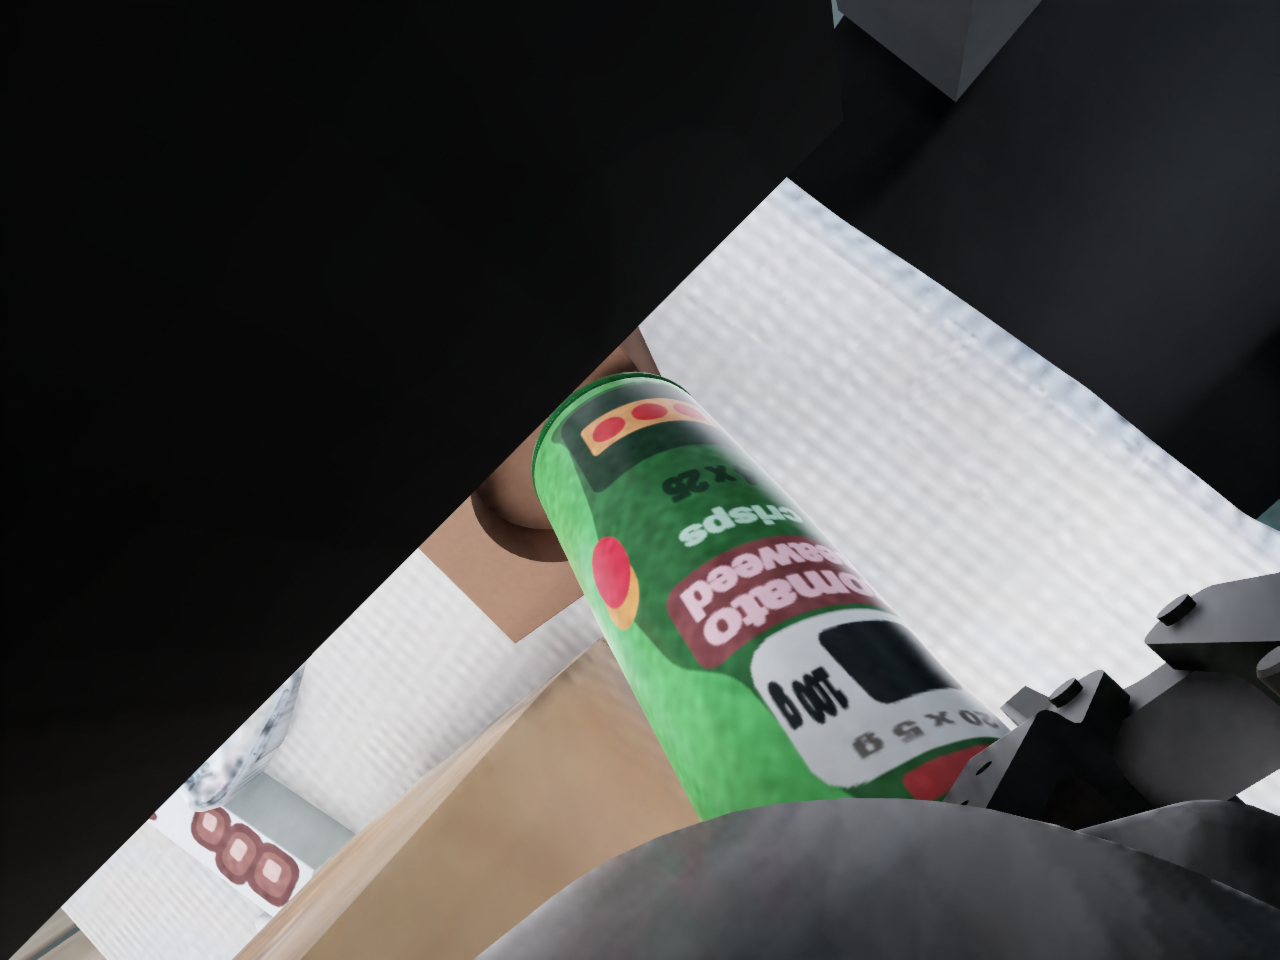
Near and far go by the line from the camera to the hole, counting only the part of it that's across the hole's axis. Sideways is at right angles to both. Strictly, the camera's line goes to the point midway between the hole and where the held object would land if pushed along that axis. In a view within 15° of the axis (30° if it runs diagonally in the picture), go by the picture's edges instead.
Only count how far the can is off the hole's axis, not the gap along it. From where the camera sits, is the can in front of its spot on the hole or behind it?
in front

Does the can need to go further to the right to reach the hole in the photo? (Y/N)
N

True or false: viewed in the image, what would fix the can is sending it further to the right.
False

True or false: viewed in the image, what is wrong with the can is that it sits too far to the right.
True

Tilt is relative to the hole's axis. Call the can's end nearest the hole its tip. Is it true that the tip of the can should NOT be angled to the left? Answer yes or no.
yes

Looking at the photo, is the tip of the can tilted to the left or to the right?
To the left.

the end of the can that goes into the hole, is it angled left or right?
left

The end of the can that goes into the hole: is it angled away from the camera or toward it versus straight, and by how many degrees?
Toward the camera, 8°

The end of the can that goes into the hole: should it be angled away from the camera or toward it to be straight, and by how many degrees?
Away from the camera, 8°

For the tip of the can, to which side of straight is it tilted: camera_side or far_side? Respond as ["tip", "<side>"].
["tip", "camera_side"]
